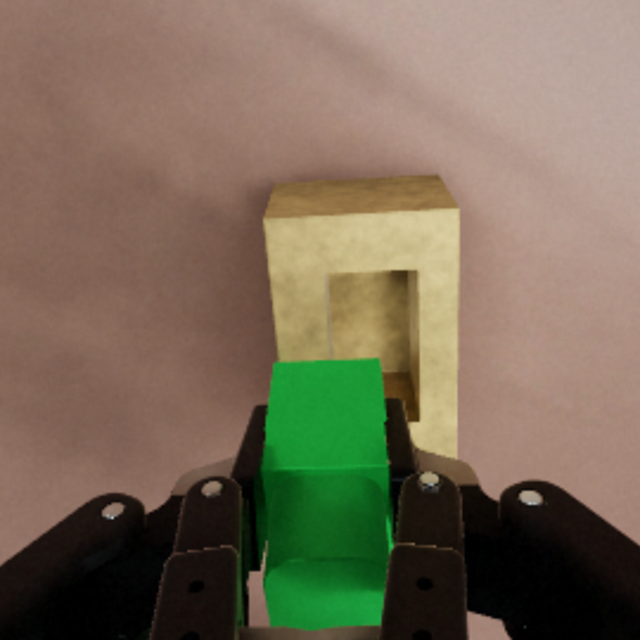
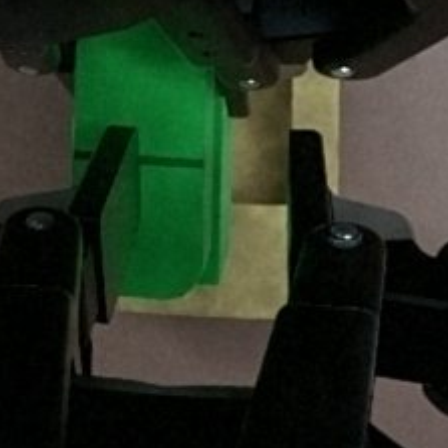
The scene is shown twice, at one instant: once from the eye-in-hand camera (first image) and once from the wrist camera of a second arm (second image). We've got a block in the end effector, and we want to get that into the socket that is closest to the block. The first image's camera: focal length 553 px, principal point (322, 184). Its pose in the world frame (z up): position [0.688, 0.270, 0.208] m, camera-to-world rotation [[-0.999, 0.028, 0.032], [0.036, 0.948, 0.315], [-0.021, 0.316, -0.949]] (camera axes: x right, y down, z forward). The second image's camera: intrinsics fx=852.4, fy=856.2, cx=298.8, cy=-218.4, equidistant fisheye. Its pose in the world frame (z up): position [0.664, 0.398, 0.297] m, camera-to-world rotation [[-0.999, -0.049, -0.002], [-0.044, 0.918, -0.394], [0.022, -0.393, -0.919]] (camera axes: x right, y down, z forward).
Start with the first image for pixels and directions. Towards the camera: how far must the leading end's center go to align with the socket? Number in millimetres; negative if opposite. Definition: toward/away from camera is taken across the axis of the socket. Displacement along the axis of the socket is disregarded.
11

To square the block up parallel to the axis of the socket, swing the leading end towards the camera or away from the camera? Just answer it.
away

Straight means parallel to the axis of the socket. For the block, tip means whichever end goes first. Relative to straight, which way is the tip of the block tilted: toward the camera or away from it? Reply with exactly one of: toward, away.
toward

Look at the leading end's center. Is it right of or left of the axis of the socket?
left

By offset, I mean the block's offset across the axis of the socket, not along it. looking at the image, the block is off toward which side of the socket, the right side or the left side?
the left side

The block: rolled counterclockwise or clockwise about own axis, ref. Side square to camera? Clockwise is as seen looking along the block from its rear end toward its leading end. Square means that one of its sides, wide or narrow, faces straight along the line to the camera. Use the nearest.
counterclockwise
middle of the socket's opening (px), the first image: (374, 351)
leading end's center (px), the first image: (332, 437)
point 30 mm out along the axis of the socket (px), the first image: (381, 410)
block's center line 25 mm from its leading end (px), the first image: (332, 512)
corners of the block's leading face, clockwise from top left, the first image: (273, 361), (380, 357), (383, 503), (291, 506)
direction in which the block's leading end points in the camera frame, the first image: [0.02, -0.40, 0.91]
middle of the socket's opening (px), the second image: (238, 98)
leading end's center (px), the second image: (172, 133)
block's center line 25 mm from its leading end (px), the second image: (159, 143)
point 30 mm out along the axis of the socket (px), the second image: (232, 94)
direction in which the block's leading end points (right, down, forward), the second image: [-0.02, 0.30, 0.95]
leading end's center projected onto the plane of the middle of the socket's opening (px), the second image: (184, 132)
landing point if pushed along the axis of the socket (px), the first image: (332, 378)

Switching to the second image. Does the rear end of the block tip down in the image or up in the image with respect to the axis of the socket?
down
